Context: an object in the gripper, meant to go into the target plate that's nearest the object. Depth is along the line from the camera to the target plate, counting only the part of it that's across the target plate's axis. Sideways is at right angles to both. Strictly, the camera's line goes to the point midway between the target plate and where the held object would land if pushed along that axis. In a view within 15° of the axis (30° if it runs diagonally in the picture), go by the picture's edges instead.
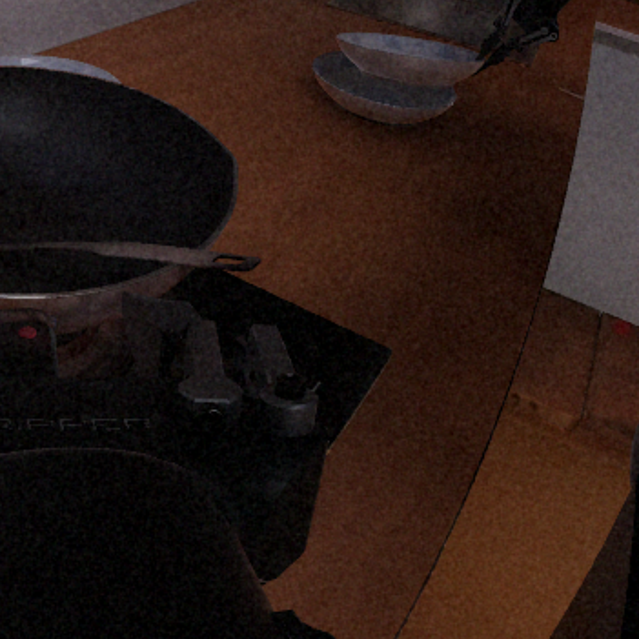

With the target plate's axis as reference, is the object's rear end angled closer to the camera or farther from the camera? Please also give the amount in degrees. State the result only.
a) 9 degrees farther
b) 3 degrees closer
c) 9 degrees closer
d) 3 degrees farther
a
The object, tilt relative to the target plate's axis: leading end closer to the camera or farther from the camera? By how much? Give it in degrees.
9 degrees closer
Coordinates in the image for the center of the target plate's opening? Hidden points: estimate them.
(385, 77)
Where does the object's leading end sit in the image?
(406, 77)
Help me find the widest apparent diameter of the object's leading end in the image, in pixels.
96
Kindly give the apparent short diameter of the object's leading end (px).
16
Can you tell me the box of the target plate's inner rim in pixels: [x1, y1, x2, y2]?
[314, 51, 454, 108]
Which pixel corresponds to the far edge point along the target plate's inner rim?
(390, 57)
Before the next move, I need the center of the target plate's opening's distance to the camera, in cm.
103.8 cm
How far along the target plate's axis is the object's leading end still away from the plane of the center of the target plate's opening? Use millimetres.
Can't tell exactly at this size: about 0 to 64 mm. A closer look would settle it.
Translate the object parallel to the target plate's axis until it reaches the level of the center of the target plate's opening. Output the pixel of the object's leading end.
(404, 86)
